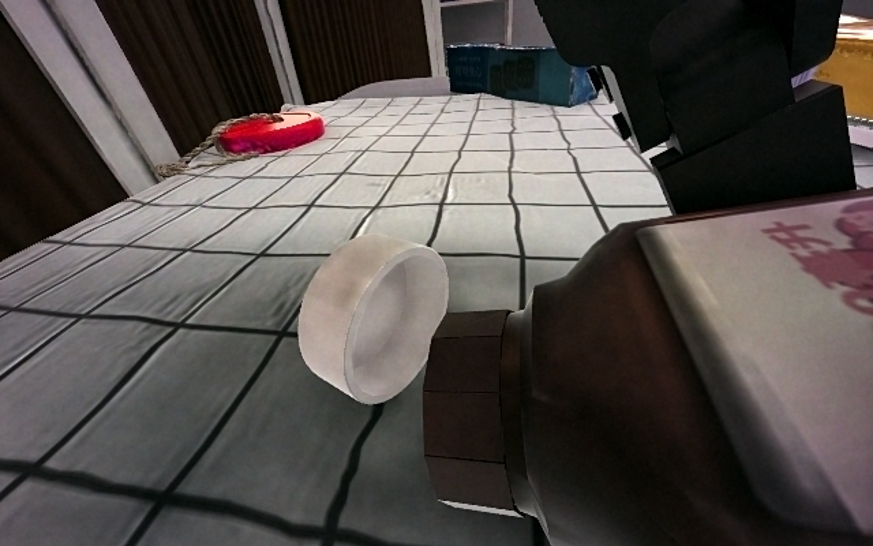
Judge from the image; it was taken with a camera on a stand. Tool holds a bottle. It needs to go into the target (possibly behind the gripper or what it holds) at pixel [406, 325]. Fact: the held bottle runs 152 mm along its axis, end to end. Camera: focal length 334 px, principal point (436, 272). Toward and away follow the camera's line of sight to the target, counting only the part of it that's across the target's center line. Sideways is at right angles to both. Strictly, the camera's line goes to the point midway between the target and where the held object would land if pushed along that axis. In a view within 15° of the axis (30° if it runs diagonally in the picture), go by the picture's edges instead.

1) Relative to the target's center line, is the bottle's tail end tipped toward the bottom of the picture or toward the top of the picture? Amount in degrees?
23 deg up

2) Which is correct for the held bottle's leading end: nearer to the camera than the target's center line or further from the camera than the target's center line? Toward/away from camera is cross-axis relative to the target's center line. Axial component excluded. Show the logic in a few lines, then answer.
Leading end at (456, 400), target at (406, 325)
Gap along the axis ≈ 19.6 mm
Pushed straight in, it lands at (375, 358)
Its miss has a component of 13.5 px nearer to the camera
Scale that way ≈ 2.43 px/mm
Offset = 13.5 / 2.43 = 5.6 mm
Final answer: Nearer

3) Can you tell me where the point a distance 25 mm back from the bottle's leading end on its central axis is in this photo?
(611, 405)

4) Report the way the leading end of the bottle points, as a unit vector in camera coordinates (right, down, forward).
[-0.93, 0.11, 0.36]

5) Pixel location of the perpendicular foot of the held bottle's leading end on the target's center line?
(483, 358)
